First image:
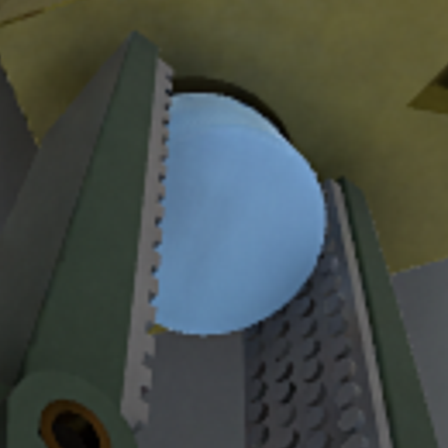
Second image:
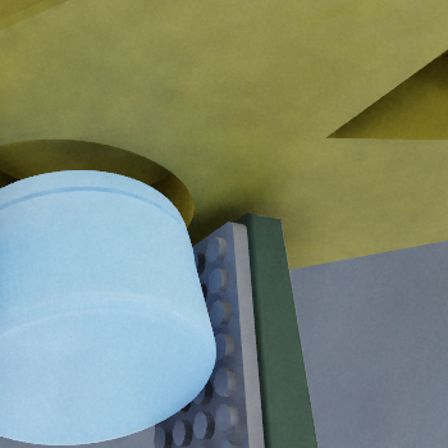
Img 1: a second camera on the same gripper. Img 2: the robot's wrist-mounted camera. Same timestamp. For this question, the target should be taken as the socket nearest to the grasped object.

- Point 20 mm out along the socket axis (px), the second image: (56, 350)
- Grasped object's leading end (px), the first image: (191, 192)

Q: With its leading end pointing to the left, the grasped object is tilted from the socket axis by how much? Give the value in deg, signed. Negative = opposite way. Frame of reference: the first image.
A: +13.8

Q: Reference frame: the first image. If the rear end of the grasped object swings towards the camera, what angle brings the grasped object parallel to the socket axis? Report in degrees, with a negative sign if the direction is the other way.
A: -12.6
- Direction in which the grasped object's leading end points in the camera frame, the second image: [-0.10, -0.72, 0.69]
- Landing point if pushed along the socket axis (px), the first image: (195, 169)
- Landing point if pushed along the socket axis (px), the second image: (71, 206)
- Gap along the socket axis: 7.4 mm
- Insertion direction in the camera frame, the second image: [0.10, -0.87, 0.49]
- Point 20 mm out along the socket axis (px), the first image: (185, 236)
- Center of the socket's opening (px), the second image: (71, 206)
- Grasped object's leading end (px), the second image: (66, 256)
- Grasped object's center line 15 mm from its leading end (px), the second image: (80, 354)
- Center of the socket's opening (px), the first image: (195, 169)
